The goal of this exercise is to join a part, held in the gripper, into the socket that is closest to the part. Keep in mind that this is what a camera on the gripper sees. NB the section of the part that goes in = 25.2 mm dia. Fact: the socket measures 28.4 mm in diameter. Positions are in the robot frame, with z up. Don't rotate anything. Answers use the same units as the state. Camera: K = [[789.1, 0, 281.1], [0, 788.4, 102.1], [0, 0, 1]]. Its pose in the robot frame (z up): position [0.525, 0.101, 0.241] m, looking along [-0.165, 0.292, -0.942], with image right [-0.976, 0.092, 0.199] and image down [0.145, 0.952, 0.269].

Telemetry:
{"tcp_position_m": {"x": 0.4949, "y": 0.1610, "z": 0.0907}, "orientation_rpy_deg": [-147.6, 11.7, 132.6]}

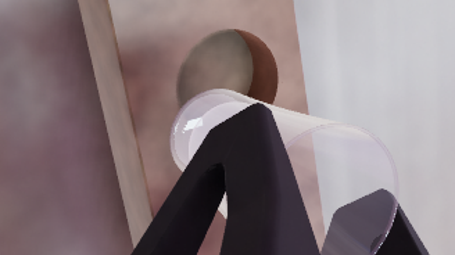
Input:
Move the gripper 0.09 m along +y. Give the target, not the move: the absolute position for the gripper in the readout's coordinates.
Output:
{"x": 0.4949, "y": 0.2510, "z": 0.0907}

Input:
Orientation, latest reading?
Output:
[-147.6, 11.7, 132.6]

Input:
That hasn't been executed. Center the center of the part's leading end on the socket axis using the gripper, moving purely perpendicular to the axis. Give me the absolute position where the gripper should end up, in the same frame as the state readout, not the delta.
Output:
{"x": 0.4874, "y": 0.1508, "z": 0.0884}
